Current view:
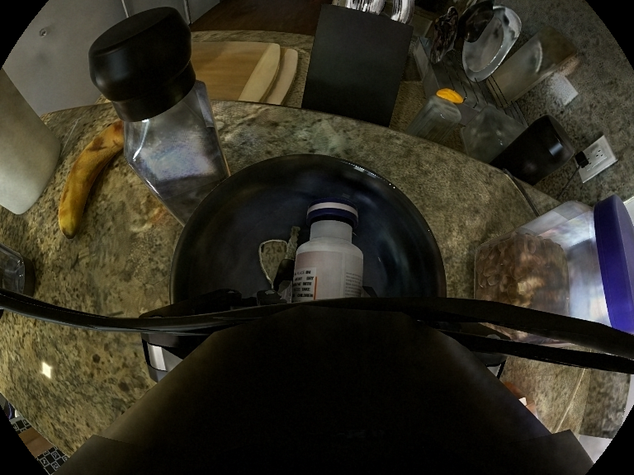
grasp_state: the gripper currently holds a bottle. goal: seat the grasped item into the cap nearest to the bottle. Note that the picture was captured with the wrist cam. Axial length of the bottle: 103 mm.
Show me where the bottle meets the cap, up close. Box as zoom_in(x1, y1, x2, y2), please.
zoom_in(290, 200, 410, 320)
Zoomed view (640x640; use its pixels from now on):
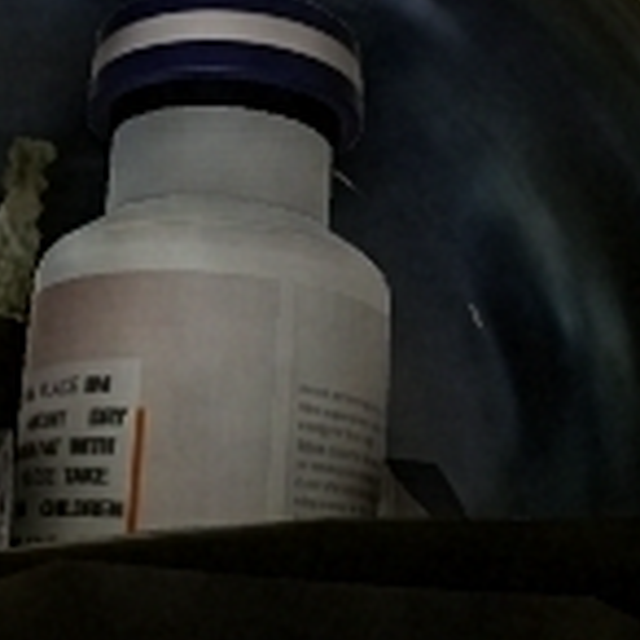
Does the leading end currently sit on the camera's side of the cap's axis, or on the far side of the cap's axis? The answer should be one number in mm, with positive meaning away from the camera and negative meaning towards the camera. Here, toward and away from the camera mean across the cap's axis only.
1.6
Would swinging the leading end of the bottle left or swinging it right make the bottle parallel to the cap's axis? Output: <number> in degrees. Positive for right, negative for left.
0
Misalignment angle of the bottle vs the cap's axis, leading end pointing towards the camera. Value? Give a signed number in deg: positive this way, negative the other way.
0
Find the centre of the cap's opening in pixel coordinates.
(224, 128)
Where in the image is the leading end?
(221, 149)
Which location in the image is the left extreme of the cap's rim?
(103, 121)
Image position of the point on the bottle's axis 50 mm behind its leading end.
(197, 498)
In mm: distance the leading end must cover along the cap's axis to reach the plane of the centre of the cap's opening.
2.6 mm
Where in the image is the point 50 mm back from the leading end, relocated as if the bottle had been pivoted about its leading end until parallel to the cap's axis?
(199, 498)
